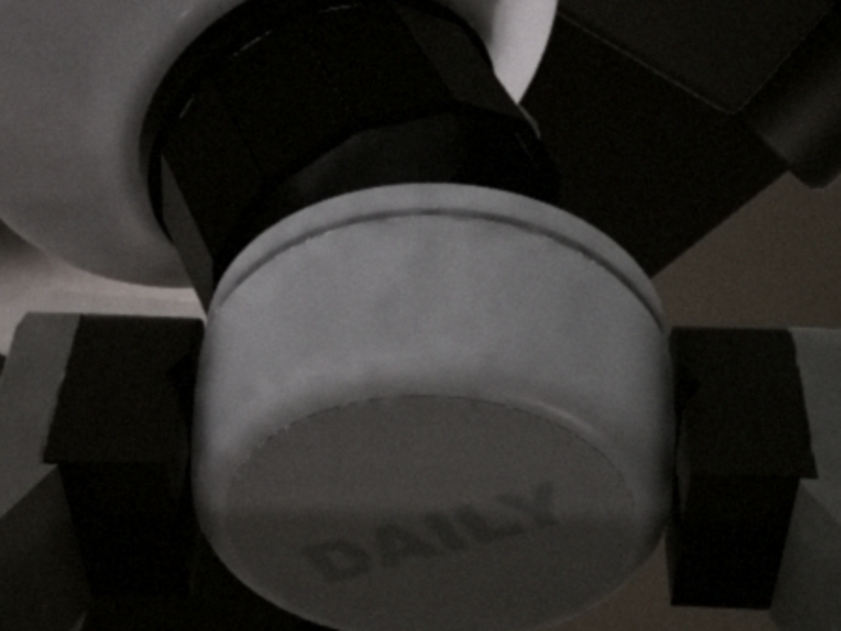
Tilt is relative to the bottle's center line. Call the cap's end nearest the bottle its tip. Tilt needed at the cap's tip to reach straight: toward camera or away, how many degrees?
Toward, 10°

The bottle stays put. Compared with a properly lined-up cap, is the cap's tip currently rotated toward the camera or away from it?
The tip is rotated 10° away from the camera.

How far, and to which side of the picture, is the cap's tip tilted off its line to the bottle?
24° to the right

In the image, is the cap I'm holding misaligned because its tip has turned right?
Yes

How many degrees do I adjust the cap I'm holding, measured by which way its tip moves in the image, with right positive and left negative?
-24°

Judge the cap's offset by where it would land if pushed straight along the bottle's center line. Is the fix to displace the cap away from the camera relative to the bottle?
No

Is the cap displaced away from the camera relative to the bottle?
Yes
